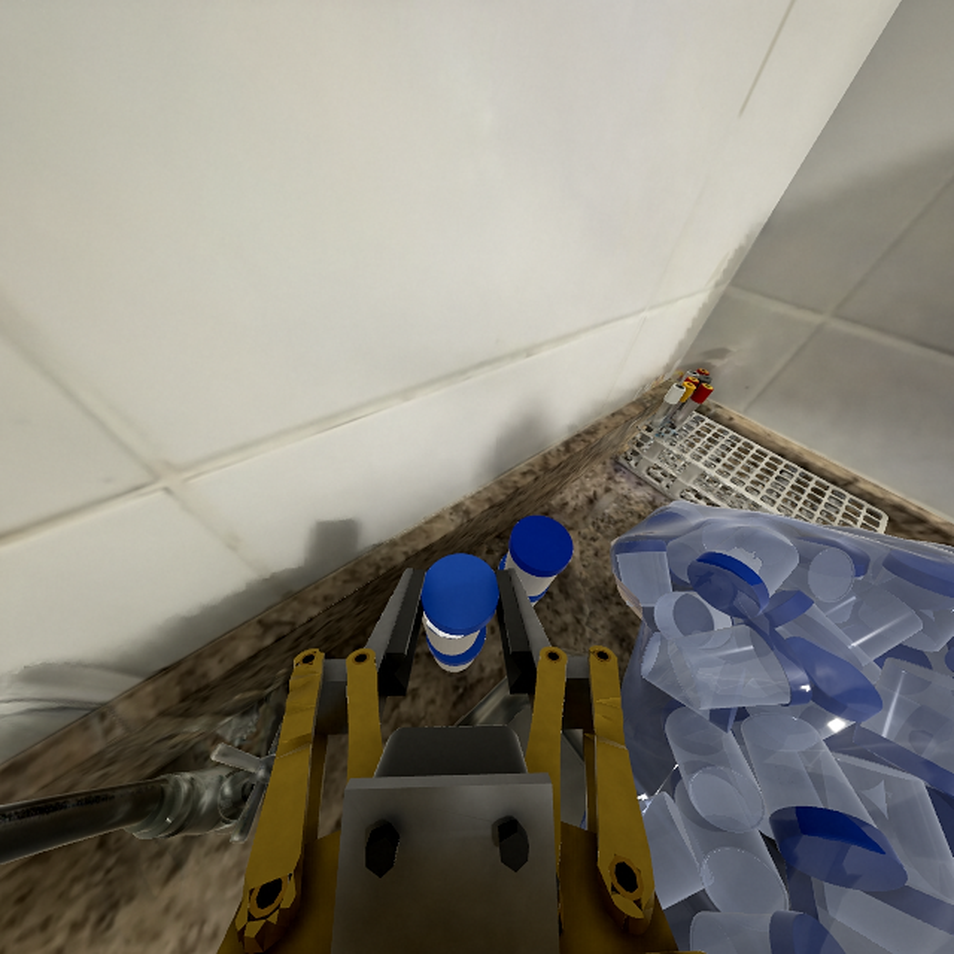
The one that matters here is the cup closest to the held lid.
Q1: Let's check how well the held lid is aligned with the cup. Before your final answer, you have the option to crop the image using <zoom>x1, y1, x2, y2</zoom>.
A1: <zoom>390, 490, 540, 640</zoom>
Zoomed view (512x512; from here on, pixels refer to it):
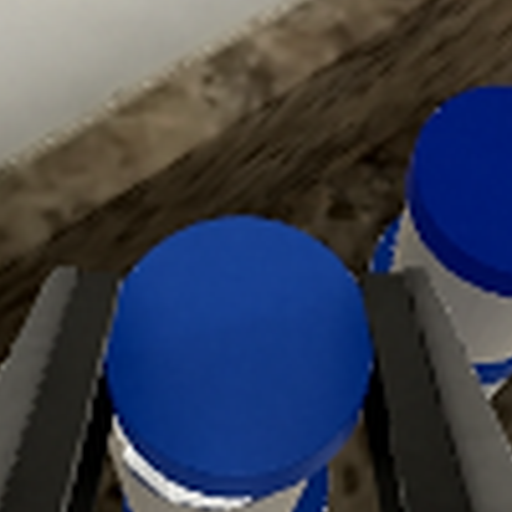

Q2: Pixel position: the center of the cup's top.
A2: [218, 381]

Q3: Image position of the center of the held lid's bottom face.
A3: [239, 360]

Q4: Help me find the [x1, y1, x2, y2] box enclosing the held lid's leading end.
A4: [108, 242, 368, 499]

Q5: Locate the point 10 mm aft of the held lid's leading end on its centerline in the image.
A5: [239, 335]

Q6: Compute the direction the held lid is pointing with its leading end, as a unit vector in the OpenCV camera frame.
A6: [-0.05, 0.70, 0.72]

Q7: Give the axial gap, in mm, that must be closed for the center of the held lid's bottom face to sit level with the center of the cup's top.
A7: Can't tell exactly at this size: about 0 to 17 mm. A closer look would settle it.

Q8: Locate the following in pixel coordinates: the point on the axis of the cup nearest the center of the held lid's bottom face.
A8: [219, 362]

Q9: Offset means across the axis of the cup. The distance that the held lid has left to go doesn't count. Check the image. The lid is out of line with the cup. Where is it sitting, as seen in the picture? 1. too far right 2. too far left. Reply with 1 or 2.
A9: 1

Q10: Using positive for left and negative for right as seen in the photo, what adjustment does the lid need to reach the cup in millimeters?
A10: +3.4 mm

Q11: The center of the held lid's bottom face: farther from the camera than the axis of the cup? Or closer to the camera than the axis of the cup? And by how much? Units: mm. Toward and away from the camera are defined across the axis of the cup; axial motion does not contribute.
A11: Farther, 0.6 mm

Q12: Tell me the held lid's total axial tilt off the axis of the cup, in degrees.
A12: 4°
